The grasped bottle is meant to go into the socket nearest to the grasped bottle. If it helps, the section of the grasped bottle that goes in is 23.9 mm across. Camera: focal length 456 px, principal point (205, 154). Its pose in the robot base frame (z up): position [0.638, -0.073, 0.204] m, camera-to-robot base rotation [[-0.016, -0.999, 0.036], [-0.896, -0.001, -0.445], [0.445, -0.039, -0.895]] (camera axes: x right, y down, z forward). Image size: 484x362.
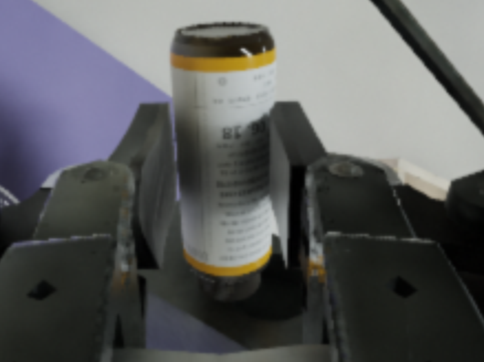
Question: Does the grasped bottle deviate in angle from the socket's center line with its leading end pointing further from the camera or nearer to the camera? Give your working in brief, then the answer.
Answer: Leading end at (228, 279)
50 mm back along its center line: (223, 113)
If it were straight, that would be at (223, 121)
The difference has a component of 8.4 px further from the camera
At about 1.79 px/mm, that's 8.4 / 1.79 = 4.7 mm
Its rear end leans asin(4.7 / 50) = 5° that way, so its leading end points nearer to the camera
Answer: Nearer
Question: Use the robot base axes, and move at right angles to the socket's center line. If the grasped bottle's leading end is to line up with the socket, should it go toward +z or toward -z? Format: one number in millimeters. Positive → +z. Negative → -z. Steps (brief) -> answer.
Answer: Move to the right ≈ 11.9 mm, along [-0.02, -0.85, 0.53]
Move further from the camera ≈ 1.5 mm, along [0.52, -0.46, -0.72]
z: 11.9 × 0.53 + 1.5 × -0.72 = 5.2 mm
Answer: 5.2
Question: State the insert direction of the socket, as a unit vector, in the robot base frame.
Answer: [-0.85, -0.26, -0.45]
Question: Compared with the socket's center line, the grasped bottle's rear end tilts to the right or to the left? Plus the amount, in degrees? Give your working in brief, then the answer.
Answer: Leading end at (228, 279)
50 mm back along its center line: (223, 113)
If it were straight, that would be at (223, 121)
The difference has a component of 0.4 px to the left
At about 4.22 px/mm, that's 0.4 / 4.22 = 0.1 mm
Its rear end leans asin(0.1 / 50) = 0° that way
Answer: 0°
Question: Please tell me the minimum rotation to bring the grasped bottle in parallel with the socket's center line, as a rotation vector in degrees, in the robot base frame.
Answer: [0, -5, 3]
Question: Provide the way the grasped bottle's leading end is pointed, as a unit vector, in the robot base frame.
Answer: [-0.90, -0.22, -0.38]
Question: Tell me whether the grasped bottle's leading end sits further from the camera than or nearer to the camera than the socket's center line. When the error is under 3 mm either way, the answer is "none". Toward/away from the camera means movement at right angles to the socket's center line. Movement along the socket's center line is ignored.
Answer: none
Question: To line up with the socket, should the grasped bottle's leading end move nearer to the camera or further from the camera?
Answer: Further
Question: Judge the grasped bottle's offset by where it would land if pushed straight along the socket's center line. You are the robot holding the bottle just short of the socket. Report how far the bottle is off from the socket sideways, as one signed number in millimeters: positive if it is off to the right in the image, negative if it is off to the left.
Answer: -11.9 mm
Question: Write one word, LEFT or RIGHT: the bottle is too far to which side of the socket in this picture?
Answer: LEFT
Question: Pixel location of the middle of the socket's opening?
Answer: (269, 284)
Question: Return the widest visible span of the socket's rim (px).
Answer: 93
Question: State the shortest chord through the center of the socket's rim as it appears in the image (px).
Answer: 68
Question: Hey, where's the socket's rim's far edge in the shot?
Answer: (267, 252)
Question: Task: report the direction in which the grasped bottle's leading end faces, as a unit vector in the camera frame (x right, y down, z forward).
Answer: [0.04, 0.91, 0.41]
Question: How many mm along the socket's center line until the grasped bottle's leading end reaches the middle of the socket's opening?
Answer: 3.0 mm
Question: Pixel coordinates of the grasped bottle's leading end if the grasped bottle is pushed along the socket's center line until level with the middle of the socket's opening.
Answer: (228, 286)
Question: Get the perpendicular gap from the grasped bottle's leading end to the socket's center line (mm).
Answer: 12.0
